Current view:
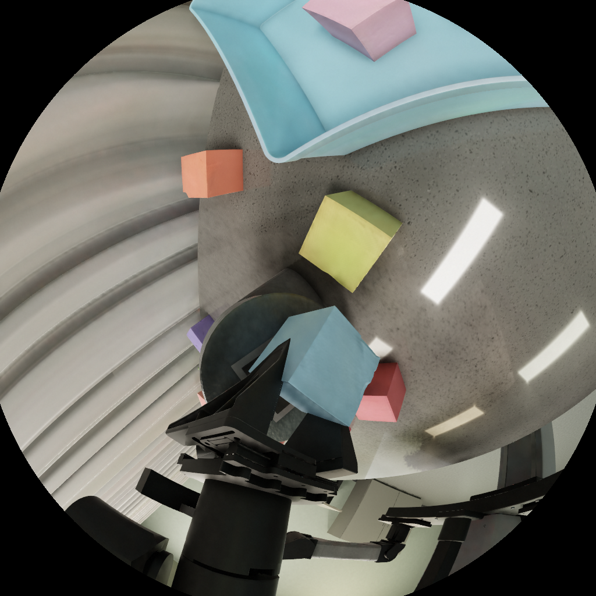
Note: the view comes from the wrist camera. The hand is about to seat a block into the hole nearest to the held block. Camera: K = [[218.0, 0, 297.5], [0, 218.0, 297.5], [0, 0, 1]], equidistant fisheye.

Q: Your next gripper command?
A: Swing the block's rear end 7 degrees to the left and 10 degrees toward the bottom of the picture, pivoting on its leading end. Roll it 14 degrees clockwise, as seen from its rear end. Shift the block 0.1 cm to the right and 1.6 cm toward the bottom of the picture. Then guide it straight in.
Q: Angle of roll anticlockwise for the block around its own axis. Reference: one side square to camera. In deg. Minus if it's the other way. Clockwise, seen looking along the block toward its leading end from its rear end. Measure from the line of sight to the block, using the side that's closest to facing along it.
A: -31
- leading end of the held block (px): (294, 365)
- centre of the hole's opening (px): (284, 374)
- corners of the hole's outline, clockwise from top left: (241, 368), (291, 331), (320, 378), (277, 414)
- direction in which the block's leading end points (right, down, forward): [-0.56, 0.20, 0.80]
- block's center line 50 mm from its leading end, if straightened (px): (327, 381)
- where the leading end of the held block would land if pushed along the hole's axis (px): (282, 359)
